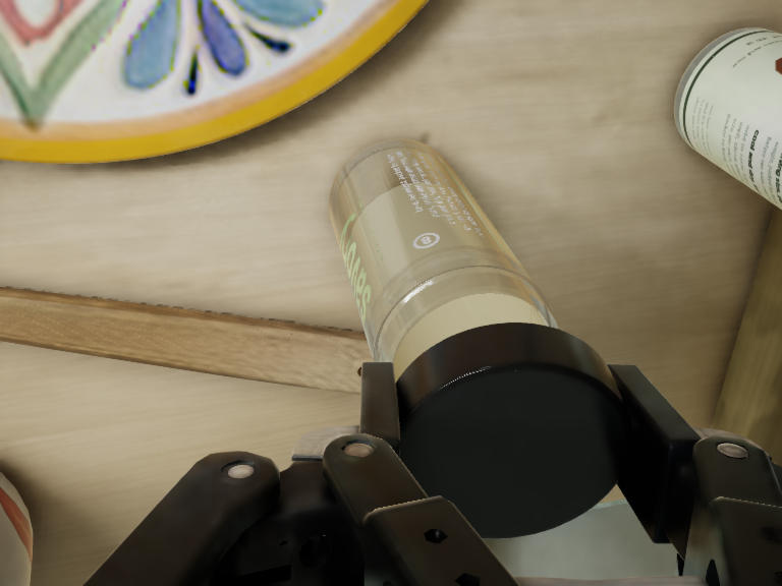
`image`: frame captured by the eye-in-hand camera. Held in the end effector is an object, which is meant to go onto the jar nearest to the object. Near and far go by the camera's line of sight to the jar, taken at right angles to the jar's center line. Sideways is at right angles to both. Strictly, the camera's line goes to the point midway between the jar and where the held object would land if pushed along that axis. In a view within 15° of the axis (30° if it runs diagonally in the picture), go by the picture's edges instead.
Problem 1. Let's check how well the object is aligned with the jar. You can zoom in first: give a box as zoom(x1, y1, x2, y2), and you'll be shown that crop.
zoom(290, 206, 670, 586)
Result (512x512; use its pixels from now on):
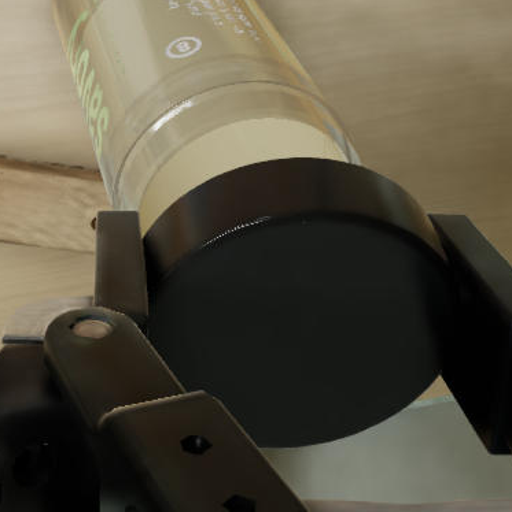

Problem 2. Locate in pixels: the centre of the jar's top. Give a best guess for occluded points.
(247, 214)

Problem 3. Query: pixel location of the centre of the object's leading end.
(283, 283)

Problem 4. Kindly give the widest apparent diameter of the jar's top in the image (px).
248 px

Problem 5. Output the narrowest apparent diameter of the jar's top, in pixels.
187 px

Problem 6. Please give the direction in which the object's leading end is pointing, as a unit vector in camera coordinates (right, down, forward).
[-0.05, -0.54, 0.84]

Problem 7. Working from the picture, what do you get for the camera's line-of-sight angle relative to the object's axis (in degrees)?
44°

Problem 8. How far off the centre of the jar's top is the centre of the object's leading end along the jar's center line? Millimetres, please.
23.3 mm

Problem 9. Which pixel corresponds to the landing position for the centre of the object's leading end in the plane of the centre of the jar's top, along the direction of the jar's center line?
(241, 199)

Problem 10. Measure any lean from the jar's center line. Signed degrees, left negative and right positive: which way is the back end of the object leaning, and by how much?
-8°

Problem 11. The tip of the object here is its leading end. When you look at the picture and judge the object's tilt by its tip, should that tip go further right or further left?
The tip should go further left.

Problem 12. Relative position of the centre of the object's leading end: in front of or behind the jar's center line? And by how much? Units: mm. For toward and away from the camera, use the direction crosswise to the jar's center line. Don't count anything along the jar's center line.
In front, 3.9 mm

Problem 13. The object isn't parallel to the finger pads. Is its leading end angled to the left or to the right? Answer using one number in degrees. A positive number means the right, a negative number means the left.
-1

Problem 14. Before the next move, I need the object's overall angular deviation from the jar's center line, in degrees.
9°
